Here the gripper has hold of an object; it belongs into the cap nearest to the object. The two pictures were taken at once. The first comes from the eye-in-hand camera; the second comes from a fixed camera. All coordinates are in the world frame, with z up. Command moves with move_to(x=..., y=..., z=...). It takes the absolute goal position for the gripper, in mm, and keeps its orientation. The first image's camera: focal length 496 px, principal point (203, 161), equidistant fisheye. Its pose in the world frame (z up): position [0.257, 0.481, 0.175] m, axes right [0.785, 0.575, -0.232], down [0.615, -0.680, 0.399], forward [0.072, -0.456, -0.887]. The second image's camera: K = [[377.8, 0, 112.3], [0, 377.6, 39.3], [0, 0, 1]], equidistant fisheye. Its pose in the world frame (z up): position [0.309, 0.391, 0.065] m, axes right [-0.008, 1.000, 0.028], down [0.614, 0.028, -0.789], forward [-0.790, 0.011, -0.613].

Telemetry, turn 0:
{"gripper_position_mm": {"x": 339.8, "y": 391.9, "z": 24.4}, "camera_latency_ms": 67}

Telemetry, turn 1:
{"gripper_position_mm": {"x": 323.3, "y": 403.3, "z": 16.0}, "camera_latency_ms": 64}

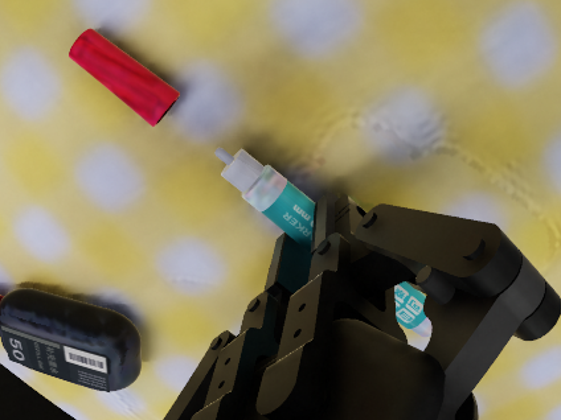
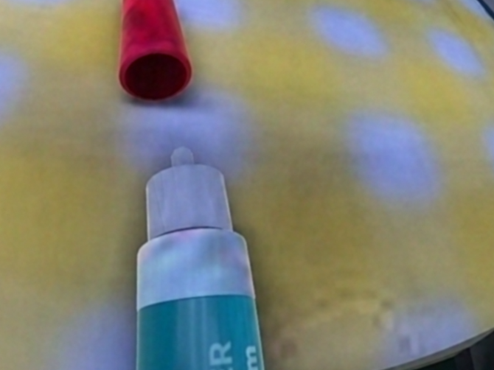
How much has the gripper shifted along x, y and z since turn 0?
{"x": -16.5, "y": 11.4, "z": -8.4}

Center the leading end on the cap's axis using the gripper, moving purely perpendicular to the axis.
move_to(x=323.3, y=401.1, z=11.1)
